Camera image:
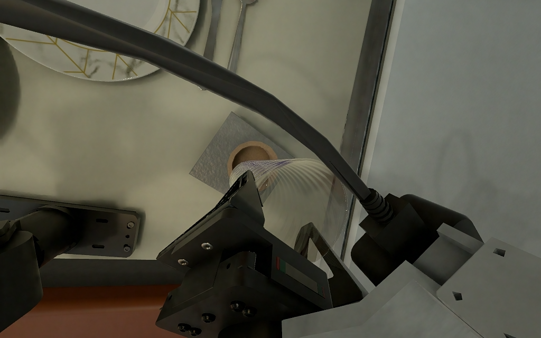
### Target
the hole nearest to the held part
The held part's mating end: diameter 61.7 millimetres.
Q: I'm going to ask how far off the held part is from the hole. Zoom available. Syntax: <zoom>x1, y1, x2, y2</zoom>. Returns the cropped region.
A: <zoom>190, 120, 350, 280</zoom>
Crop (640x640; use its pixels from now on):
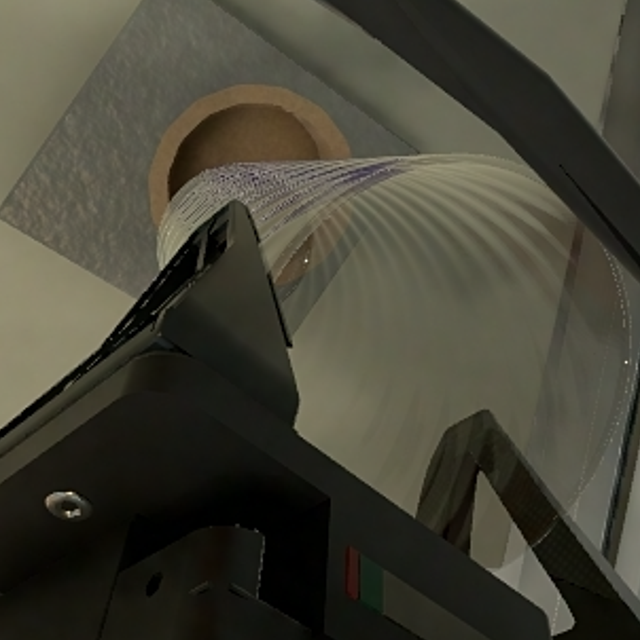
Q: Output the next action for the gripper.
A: Tilt the held part's rear end 8.5° left and 2.5° down in the image, pivoting on its leading end. Shift the held part 7.9 mm right and 18.0 mm up in the image. Then slide it straight in.
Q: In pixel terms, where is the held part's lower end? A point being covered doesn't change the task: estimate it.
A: x=236, y=242
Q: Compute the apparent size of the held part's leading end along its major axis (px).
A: 160 px
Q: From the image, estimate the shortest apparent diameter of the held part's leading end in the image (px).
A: 151 px
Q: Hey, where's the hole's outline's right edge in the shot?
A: x=339, y=186
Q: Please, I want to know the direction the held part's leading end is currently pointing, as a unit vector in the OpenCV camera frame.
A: [-0.37, -0.12, 0.92]
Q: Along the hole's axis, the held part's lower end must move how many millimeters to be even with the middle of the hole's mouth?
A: Unclear when looking along the axis: about 2 to 32 mm. A side view would settle it.
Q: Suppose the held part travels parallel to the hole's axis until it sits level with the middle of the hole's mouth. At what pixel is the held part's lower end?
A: x=234, y=238
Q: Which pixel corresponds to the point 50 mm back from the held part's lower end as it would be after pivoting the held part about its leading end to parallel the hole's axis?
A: x=257, y=280
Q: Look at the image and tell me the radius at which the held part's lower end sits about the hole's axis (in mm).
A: 19.7 mm
